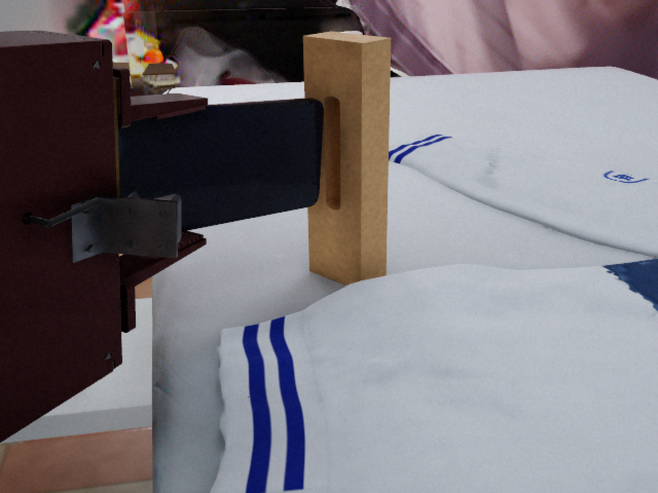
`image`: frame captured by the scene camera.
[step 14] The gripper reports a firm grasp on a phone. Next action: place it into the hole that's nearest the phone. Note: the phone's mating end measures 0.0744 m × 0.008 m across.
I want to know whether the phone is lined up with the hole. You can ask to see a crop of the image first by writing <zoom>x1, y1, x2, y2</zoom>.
<zoom>30, 0, 370, 340</zoom>
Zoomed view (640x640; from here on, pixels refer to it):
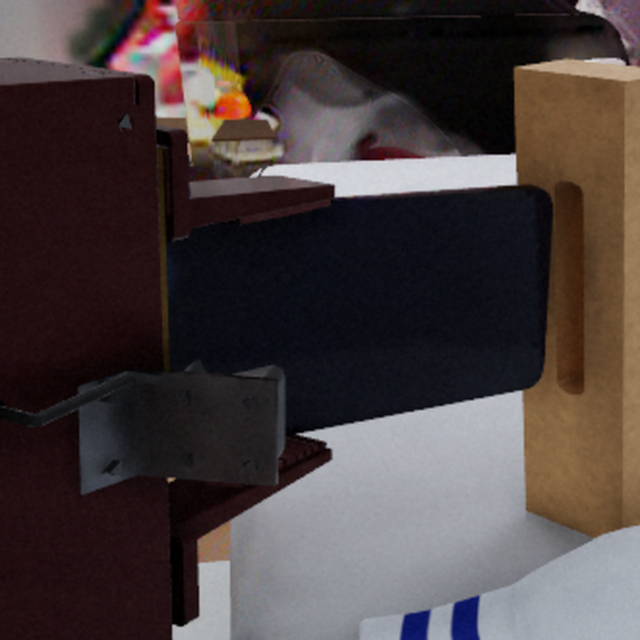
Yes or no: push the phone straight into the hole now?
No. Swing the phone's back end 8° down in the image and 3° closer to the camera, pivoting on its leading end. Move the phone 4.3 mm down in the image. Then push it straight in.
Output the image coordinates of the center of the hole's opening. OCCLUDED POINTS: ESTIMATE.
(569, 291)
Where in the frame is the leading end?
(544, 286)
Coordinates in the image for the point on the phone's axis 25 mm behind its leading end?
(490, 293)
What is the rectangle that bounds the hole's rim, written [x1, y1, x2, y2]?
[554, 180, 584, 395]
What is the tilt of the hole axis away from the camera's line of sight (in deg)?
45
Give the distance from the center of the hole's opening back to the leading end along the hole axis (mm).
10.4
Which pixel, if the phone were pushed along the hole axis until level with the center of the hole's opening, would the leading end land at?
(564, 280)
